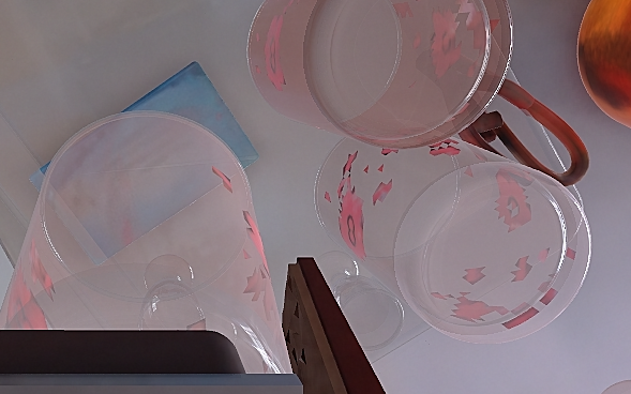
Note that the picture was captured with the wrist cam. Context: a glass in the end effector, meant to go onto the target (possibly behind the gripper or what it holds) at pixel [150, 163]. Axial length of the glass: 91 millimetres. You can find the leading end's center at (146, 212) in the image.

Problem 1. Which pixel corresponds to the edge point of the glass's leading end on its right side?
(252, 212)
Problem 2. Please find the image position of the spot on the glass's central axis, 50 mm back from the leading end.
(142, 305)
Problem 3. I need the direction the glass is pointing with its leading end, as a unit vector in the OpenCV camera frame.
[-0.01, -0.39, 0.92]
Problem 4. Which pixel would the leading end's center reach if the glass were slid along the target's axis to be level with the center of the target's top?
(148, 164)
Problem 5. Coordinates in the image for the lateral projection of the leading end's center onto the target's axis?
(148, 211)
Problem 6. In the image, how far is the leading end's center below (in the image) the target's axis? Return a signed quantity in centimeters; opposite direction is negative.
0.04
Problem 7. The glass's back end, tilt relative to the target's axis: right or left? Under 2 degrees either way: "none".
none
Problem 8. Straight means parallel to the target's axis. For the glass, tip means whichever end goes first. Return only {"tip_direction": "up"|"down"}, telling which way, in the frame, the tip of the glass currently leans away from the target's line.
{"tip_direction": "up"}
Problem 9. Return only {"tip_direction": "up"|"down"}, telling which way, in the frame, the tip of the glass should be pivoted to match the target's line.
{"tip_direction": "down"}
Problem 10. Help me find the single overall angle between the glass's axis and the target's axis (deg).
10 degrees
